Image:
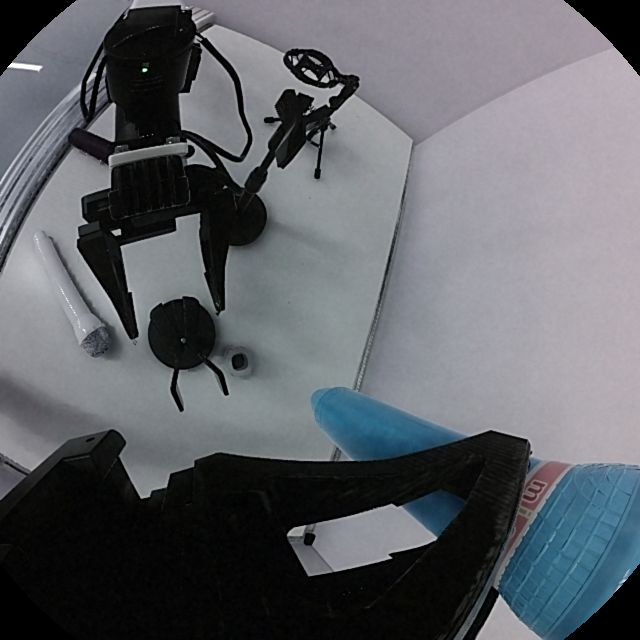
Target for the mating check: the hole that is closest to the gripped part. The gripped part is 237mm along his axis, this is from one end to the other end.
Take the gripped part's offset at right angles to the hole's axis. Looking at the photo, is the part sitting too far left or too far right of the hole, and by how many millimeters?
Too far right, 10.4 mm

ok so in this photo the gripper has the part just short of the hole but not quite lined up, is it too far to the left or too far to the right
too far to the right

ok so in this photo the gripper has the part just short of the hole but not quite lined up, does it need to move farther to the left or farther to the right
farther to the left

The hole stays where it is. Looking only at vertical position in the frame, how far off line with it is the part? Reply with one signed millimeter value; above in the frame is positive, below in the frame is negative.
-7.5 mm

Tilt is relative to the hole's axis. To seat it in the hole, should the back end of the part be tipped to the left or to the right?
right
